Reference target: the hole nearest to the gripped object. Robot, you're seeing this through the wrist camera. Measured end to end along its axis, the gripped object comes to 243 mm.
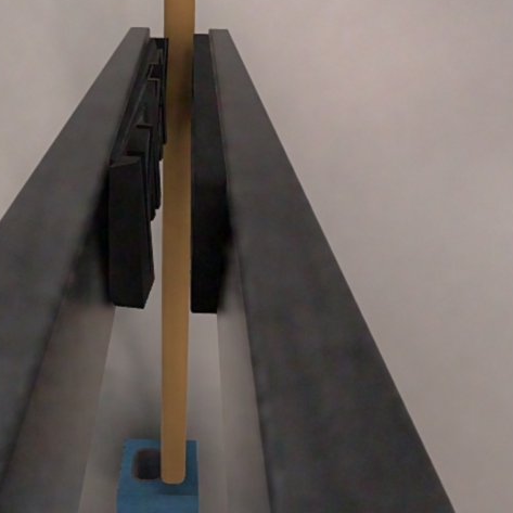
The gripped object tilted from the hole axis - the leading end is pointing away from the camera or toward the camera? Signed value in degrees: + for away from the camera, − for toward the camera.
+9
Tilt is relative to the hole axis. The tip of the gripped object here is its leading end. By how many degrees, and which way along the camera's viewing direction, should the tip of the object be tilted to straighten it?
9° toward the camera
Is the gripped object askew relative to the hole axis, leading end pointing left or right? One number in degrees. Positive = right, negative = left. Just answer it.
0
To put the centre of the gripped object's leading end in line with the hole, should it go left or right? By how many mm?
Left, 7.3 mm
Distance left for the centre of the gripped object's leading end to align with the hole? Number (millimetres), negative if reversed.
+7.3
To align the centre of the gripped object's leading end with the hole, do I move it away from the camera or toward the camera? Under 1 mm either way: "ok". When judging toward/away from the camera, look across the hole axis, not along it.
Away
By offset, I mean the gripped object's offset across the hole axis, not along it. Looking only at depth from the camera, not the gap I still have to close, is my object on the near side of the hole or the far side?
It's on the near side.
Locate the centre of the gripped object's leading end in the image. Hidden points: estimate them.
(173, 471)
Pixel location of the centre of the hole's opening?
(148, 464)
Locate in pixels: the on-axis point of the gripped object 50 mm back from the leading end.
(174, 338)
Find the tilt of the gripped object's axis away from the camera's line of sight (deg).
31 deg
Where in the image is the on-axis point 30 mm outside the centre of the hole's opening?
(148, 376)
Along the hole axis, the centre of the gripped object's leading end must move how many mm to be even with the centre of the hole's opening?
3.5 mm
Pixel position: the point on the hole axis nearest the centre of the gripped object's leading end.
(148, 454)
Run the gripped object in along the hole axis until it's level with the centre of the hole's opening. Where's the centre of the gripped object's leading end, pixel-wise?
(173, 482)
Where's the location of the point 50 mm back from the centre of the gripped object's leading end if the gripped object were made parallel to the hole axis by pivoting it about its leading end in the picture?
(174, 315)
